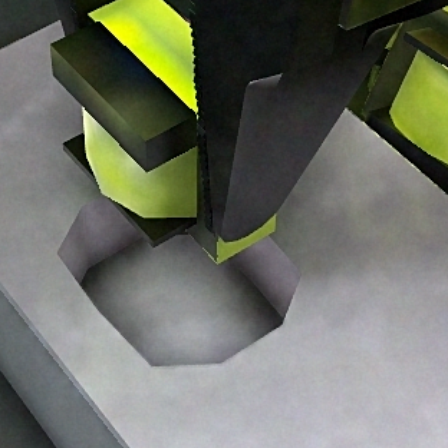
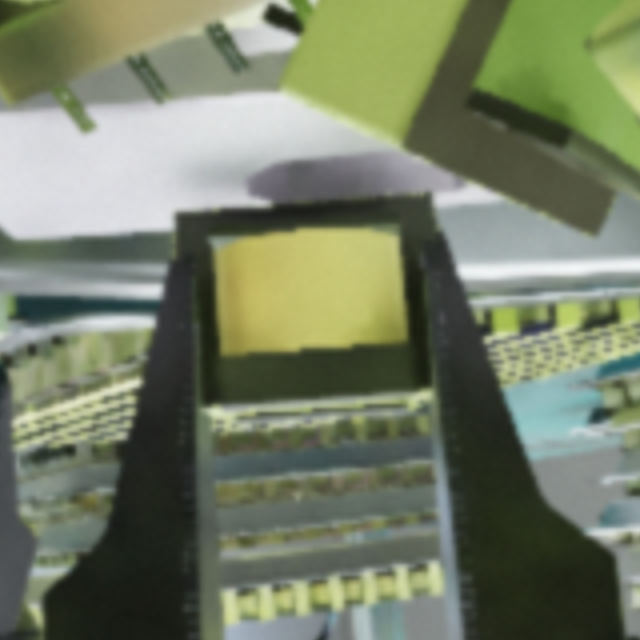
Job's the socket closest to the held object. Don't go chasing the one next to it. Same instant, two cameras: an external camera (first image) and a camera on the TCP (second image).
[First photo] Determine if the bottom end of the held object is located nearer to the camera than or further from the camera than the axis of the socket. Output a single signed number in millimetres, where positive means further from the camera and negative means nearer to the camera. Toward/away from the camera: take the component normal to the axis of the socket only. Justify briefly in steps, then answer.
The first photo: leading end at [177, 177], socket at [177, 263]
The second photo: leading end at [304, 211], socket at [373, 177]
Let g be the gap along the axis, d the offset away from the first photo's camera, and s the offset to the right in the first photo
s ≈ 0.2 mm
In the first photo it looks 9.4 mm out along the axis: 0.6 g + 0.8 d = 9.4
In the second photo it looks 2.5 mm out along the axis: 0.97 g - 0.14 d - 0.18 s = 2.5
Solving: g = 3.9 mm, d = 8.8 mm
Final answer: 8.8
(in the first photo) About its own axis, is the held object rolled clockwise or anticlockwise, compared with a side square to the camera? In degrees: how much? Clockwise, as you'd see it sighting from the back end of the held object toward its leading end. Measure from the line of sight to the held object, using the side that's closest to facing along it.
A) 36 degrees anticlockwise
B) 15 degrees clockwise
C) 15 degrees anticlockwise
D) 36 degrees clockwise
A
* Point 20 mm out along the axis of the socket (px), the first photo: [174, 138]
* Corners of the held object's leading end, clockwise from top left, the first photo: [87, 127], [141, 100], [274, 230], [217, 264]
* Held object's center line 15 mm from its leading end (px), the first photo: [176, 79]
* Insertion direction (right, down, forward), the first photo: [0.06, 0.71, 0.70]
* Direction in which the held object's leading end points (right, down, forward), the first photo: [0.05, 0.72, 0.69]
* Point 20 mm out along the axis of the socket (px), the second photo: [393, 376]
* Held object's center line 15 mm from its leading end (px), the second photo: [316, 366]
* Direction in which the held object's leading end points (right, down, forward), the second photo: [-0.09, -0.91, 0.40]
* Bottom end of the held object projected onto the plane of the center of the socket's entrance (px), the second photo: [301, 171]
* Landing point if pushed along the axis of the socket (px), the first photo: [178, 199]
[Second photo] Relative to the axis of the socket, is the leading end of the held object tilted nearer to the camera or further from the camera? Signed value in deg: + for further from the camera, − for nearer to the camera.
1
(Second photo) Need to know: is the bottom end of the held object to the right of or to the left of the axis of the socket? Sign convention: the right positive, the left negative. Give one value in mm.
-7.0
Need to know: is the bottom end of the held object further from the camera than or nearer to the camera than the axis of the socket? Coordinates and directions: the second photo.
Nearer
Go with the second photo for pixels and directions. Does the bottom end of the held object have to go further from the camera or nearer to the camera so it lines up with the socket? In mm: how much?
Further, 5.3 mm
